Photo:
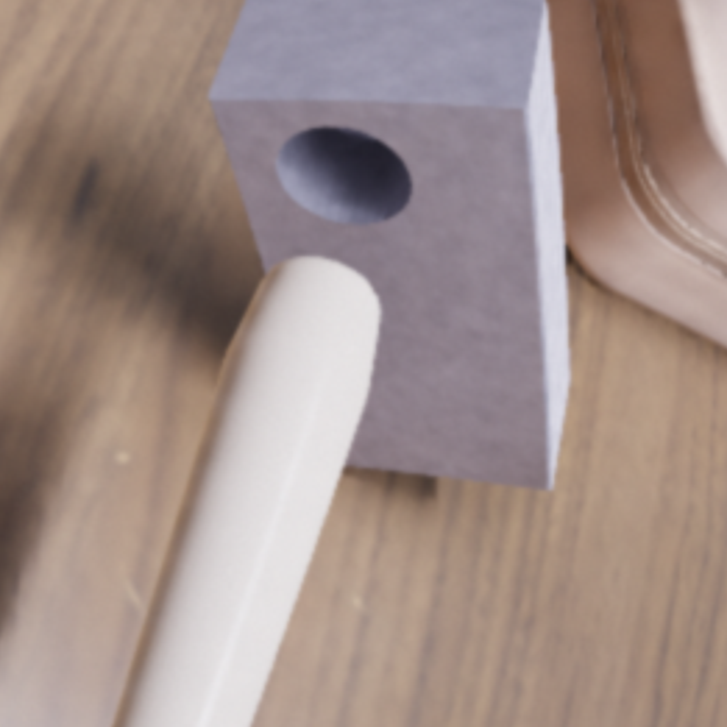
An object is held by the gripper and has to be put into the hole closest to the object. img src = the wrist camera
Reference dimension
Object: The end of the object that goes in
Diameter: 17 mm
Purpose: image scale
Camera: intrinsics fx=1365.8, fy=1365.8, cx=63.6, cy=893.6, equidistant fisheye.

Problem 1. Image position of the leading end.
(327, 281)
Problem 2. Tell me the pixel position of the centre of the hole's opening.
(343, 177)
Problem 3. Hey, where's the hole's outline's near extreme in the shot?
(356, 130)
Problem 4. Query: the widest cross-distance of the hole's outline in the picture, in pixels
138 px
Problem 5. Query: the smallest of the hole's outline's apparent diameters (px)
93 px
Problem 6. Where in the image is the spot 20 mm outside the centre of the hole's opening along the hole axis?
(313, 283)
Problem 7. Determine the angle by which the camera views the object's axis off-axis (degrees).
56 deg
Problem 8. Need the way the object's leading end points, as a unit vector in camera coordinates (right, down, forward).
[0.33, -0.94, 0.10]
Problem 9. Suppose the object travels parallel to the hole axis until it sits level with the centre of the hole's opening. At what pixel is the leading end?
(361, 160)
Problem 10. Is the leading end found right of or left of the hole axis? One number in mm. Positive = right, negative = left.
1.6
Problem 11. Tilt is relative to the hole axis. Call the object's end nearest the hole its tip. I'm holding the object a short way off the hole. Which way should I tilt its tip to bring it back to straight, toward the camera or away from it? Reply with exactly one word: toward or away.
away
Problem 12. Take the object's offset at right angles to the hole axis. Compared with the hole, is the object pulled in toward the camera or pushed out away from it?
Pulled in
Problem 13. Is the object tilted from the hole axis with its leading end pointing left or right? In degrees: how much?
right, 2 deg
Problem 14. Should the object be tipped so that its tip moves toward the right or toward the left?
Its tip should move toward the left.
